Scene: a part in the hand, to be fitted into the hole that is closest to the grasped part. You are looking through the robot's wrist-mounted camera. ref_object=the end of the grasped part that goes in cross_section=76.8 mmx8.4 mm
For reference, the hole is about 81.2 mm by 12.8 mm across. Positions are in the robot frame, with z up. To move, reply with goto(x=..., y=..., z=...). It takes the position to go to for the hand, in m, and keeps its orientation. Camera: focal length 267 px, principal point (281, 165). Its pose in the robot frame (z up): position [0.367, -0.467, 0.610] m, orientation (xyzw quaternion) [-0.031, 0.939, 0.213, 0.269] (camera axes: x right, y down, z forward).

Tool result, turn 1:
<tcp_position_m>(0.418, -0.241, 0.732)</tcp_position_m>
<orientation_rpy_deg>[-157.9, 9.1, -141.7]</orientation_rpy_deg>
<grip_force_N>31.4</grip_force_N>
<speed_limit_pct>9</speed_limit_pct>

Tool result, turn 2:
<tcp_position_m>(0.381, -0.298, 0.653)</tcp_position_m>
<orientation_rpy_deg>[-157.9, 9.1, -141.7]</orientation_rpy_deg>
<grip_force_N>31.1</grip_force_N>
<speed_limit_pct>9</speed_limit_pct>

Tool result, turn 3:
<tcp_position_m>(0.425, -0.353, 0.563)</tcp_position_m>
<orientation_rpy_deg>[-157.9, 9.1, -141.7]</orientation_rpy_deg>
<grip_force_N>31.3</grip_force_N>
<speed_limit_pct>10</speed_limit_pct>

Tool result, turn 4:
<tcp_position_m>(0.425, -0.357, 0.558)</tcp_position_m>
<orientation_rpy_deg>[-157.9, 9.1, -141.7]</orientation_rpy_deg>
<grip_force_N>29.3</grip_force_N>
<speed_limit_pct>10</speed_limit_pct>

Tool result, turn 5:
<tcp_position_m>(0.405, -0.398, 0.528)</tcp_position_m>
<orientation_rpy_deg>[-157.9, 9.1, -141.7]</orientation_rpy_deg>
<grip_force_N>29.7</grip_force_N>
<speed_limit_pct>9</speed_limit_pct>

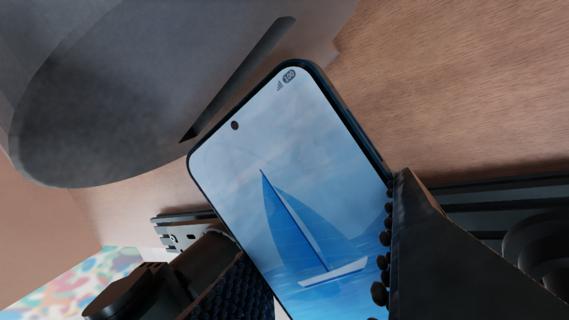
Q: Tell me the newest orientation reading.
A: [-157.9, 9.1, -141.7]
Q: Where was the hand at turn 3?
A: (0.425, -0.353, 0.563)
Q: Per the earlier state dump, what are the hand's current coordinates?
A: (0.405, -0.398, 0.528)
